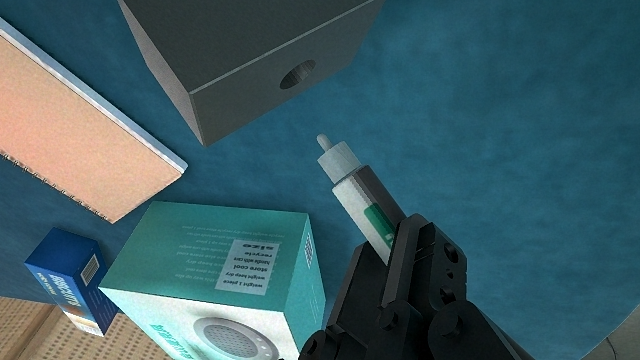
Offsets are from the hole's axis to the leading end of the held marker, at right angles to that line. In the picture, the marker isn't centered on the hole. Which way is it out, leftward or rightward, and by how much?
Leftward, 6.8 mm
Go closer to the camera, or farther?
Farther.
